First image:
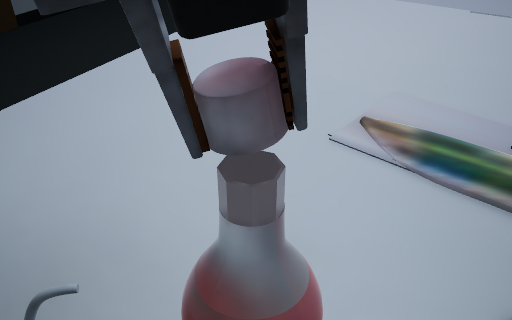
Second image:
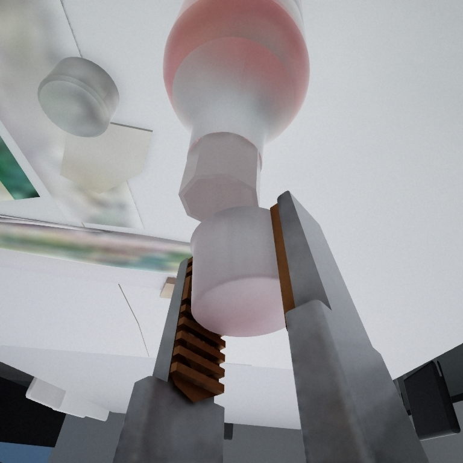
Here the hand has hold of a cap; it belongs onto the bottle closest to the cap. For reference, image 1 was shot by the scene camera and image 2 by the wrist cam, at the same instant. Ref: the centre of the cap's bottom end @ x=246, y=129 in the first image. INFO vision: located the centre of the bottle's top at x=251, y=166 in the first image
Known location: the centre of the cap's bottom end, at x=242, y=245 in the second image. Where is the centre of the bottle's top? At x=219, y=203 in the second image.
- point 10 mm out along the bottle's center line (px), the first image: x=251, y=143
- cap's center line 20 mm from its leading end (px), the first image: x=235, y=81
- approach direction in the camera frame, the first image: [0.00, 0.83, 0.56]
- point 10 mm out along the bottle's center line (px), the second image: x=215, y=229
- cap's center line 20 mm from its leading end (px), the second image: x=249, y=303
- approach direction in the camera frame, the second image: [0.08, -0.79, 0.60]
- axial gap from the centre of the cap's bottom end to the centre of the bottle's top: 8 mm
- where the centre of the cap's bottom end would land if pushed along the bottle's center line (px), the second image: x=244, y=224
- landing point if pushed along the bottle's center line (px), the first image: x=246, y=149
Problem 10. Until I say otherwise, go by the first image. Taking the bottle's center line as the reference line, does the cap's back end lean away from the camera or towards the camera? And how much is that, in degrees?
towards, 2.0 degrees
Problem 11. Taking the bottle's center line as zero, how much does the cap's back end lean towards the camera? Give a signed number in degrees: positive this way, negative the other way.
+2.0
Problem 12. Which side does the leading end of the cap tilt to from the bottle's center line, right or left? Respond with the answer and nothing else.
right
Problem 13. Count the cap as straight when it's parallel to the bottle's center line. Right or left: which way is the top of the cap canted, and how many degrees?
Left, 10.5 degrees
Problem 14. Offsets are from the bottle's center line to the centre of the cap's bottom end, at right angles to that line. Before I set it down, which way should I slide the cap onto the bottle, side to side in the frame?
Right
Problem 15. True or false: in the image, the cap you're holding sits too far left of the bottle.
True
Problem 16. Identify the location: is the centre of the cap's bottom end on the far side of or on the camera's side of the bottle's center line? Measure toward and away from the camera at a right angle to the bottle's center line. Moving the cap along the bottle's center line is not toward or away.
far side
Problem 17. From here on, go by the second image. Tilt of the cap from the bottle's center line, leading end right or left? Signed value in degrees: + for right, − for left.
-7.4
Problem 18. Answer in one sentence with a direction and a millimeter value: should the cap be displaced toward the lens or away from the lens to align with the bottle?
It should be displaced 9 mm toward the lens.
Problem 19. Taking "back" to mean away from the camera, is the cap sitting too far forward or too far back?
too far back
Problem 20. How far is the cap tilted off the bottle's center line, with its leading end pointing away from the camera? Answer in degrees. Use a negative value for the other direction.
+7.8
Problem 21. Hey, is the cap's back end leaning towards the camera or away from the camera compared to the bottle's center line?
towards
